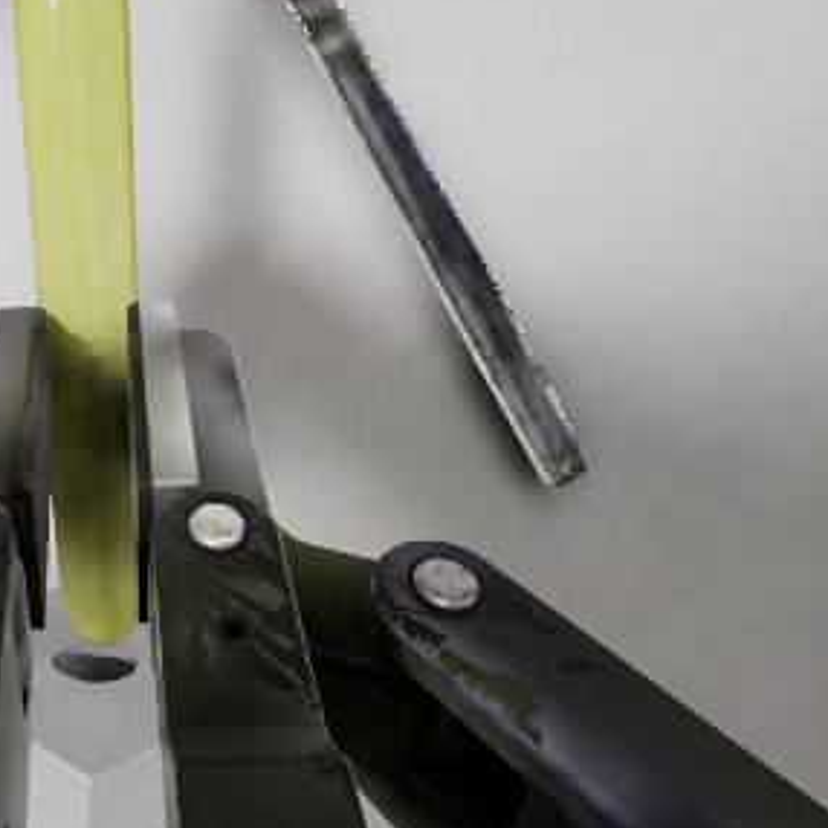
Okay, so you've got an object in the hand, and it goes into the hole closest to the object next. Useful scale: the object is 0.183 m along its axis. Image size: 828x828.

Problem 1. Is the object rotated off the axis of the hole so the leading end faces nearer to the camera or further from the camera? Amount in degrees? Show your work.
If it were straight, the object would be seen about 40° from end-on
It's seen about 45° from end-on
Its back end leans 45 - 40 = 5° further from the camera, so its leading end points nearer to the camera
=> Nearer, 5 degrees

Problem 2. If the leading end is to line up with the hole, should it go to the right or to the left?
Left

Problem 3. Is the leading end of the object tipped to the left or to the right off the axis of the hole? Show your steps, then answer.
Leading end at (102, 628)
50 mm back along its center line: (89, 356)
If it were straight, that would be at (118, 372)
The difference has a component of 30.4 px to the left
At about 7.25 px/mm, that's 30.4 / 7.25 = 4.2 mm
Its back end leans asin(4.2 / 50) = 5° that way, so its leading end points to the right
=> Right

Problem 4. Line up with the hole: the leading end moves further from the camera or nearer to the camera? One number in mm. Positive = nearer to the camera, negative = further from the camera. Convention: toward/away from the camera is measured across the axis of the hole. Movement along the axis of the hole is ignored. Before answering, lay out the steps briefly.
Leading end at (102, 628), hole at (94, 662)
Gap along the axis ≈ 20.1 mm
Pushed straight in, it lands at (97, 709)
Its miss has a component of 45.6 px nearer to the camera
Scale that way ≈ 4.89 px/mm
Offset = 45.6 / 4.89 = 9.3 mm
=> -9.3
